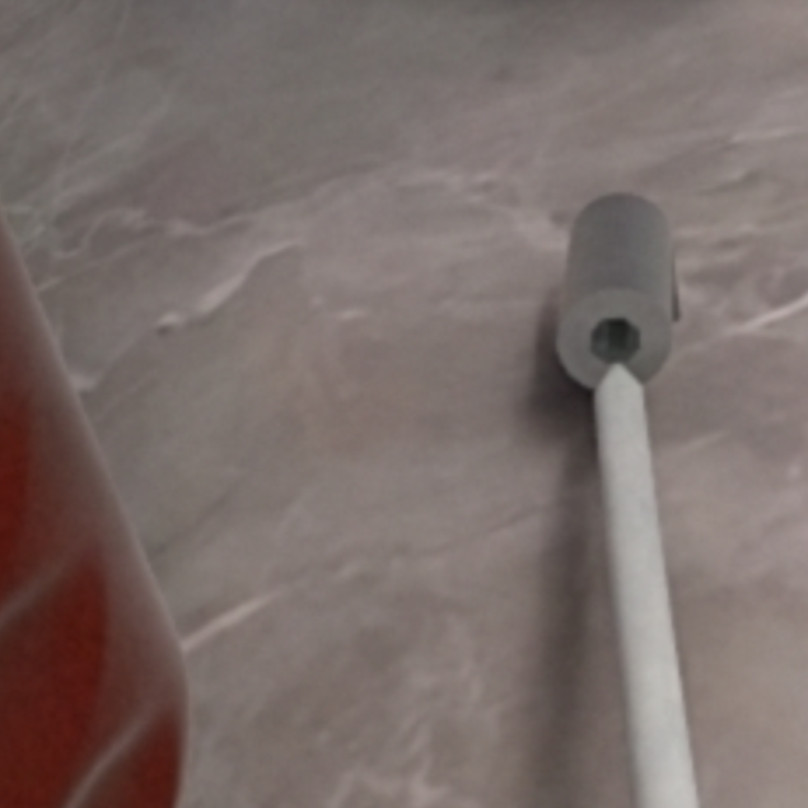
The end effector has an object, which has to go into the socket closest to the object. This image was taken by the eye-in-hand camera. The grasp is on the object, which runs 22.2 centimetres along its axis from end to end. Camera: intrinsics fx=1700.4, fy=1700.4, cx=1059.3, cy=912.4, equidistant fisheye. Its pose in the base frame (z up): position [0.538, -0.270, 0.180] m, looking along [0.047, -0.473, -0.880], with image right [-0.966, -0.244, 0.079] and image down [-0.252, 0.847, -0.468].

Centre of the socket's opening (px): (614, 340)
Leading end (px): (616, 369)
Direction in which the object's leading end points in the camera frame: [-0.25, -0.70, 0.67]
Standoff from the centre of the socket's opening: 0.1 mm
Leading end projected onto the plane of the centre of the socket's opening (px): (616, 369)
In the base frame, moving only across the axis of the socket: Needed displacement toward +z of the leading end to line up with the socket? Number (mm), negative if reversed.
4.0
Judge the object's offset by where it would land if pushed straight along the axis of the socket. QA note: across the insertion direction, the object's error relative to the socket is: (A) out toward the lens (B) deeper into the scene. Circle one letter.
B
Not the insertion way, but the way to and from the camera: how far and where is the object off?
4.2 mm too far from the camera
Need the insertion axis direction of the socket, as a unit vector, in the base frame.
[0.40, -0.87, -0.30]
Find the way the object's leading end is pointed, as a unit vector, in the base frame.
[0.45, -0.85, -0.28]
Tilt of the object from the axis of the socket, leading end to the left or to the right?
Left
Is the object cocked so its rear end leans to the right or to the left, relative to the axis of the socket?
Right
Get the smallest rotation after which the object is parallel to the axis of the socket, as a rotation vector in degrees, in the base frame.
[1, 2, -3]
